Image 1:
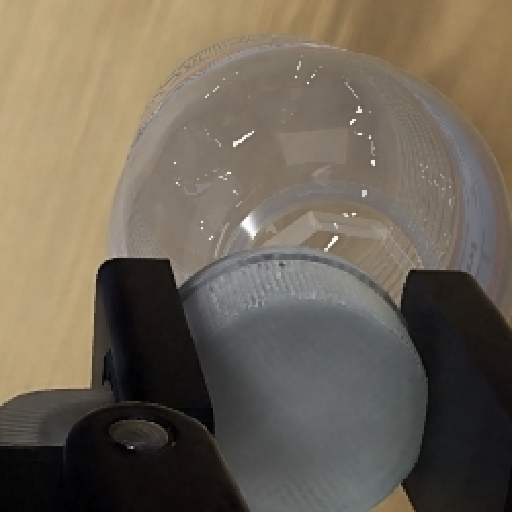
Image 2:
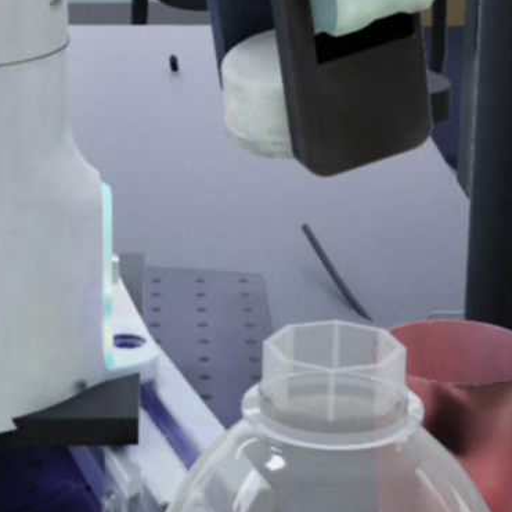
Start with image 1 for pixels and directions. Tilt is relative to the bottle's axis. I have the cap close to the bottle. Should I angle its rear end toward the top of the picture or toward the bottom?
Top
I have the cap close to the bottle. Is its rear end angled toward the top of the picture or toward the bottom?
Bottom
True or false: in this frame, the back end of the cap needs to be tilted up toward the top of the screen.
True
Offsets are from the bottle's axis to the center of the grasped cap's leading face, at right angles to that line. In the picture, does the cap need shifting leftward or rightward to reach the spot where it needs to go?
It needs shifting rightward.
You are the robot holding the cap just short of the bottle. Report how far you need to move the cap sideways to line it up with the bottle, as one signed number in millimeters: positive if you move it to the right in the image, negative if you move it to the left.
+10.0 mm
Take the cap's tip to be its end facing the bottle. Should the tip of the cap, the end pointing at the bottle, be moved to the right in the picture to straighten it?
Yes
